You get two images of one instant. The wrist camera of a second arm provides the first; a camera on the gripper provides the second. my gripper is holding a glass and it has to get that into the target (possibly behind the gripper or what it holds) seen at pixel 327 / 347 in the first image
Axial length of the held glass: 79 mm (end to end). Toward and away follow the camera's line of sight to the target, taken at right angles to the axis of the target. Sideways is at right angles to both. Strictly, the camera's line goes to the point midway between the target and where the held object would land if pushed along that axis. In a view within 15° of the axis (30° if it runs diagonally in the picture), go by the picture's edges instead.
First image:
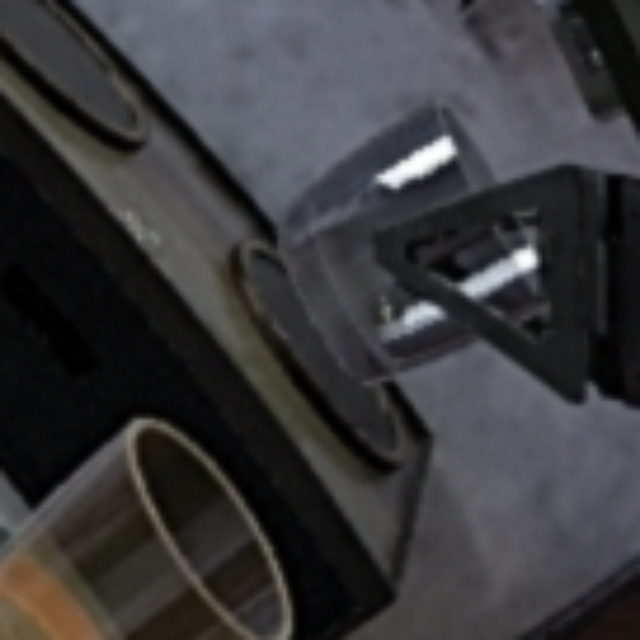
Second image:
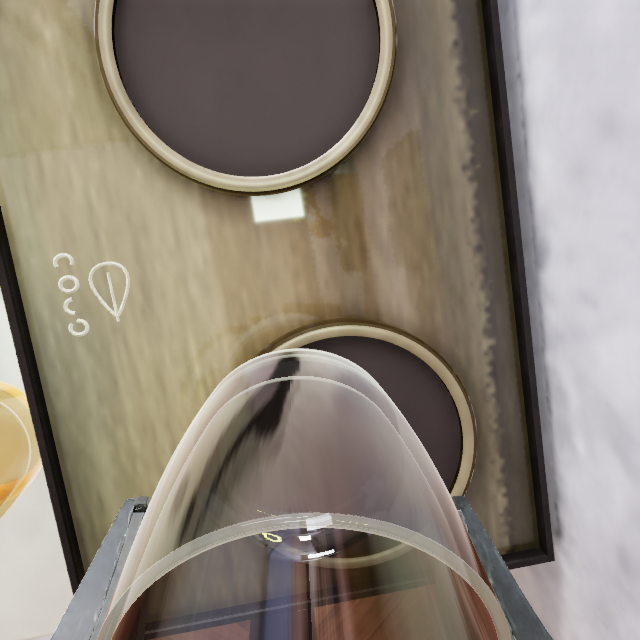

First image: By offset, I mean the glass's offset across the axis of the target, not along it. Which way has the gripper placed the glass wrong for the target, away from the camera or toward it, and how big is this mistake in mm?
Toward the camera, 17.1 mm.
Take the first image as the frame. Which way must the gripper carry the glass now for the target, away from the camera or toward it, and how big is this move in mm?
Away from the camera, 17.1 mm.
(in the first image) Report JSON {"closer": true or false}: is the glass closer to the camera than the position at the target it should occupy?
{"closer": true}
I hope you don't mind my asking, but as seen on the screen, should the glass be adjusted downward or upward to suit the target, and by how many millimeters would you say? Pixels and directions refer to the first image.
Downward, 12.7 mm
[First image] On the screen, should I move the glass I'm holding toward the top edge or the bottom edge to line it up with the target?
bottom
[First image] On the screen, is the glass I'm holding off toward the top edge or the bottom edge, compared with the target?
top
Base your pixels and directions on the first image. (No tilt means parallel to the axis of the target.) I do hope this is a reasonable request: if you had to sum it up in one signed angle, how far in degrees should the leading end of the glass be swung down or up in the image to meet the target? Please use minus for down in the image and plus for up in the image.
-10°
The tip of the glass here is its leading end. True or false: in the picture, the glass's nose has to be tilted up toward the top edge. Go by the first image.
False
